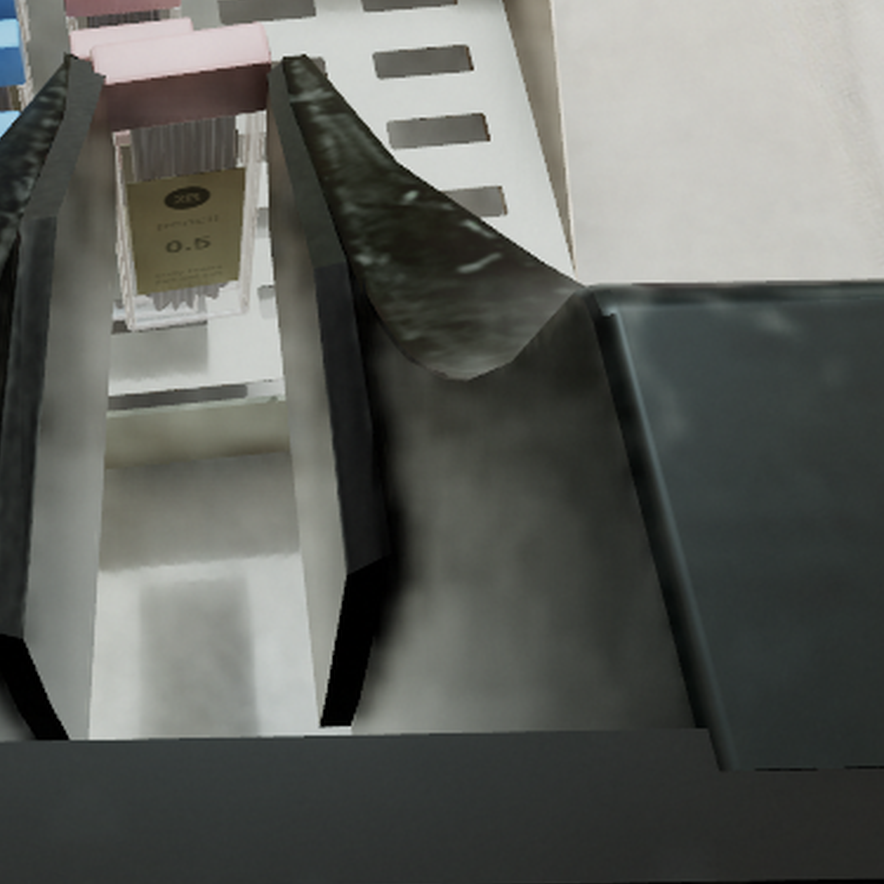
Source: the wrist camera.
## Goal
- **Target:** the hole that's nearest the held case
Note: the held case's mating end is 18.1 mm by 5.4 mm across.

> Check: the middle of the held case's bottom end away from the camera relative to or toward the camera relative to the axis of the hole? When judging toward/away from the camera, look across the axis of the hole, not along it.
toward
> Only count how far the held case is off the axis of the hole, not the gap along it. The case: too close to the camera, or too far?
Too close
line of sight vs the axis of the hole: 21°
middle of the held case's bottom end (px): (186, 307)
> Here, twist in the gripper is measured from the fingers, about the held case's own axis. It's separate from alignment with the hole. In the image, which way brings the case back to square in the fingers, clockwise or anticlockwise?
clockwise
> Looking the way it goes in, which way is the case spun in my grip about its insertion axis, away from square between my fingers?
Counterclockwise
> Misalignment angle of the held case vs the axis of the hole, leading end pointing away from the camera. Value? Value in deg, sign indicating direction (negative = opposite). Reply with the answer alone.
0
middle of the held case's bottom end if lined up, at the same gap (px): (150, 268)
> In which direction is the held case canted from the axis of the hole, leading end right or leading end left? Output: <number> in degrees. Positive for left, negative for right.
-1
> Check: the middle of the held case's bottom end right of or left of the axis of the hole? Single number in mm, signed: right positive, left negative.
5.2
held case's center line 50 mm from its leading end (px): (183, 155)
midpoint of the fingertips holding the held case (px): (181, 49)
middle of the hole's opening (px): (152, 313)
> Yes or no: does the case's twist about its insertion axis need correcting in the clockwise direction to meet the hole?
Yes
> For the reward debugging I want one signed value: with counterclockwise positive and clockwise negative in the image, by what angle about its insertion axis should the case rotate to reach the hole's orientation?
-3°
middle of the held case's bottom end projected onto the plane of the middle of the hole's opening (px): (185, 350)
